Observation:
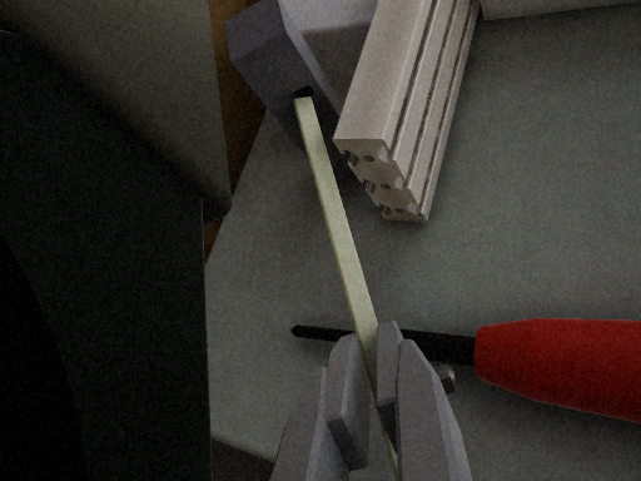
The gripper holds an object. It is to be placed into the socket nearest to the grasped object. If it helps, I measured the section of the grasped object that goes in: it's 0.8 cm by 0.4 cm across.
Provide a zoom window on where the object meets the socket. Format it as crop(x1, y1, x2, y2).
crop(210, 20, 340, 150)
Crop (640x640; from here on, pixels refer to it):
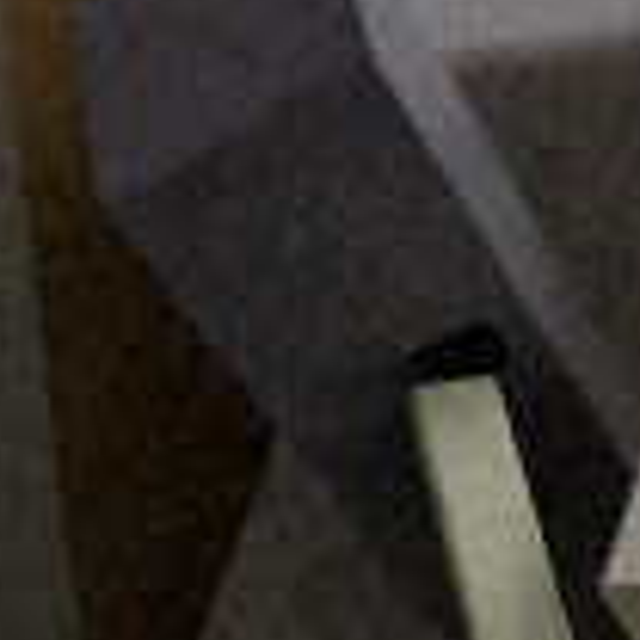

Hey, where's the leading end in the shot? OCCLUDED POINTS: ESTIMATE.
(451, 392)

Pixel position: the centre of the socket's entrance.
(452, 366)

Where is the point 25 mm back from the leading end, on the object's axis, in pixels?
(513, 609)

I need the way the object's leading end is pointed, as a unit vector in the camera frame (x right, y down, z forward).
[-0.23, -0.87, 0.44]

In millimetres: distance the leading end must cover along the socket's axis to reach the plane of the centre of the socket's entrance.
2 mm

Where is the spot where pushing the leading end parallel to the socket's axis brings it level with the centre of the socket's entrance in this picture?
(447, 375)

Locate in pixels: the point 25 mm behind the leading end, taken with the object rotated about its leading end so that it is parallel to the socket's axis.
(501, 591)

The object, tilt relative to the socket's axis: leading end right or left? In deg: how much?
left, 1 deg

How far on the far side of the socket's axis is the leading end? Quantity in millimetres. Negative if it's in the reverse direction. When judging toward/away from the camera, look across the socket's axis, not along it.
+1

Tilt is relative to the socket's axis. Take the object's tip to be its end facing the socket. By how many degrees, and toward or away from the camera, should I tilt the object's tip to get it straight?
6 degrees, away from the camera.

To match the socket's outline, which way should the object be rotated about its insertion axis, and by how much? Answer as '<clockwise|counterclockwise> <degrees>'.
counterclockwise 27

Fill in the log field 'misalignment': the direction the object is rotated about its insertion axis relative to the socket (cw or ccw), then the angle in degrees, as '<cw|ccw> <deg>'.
cw 27
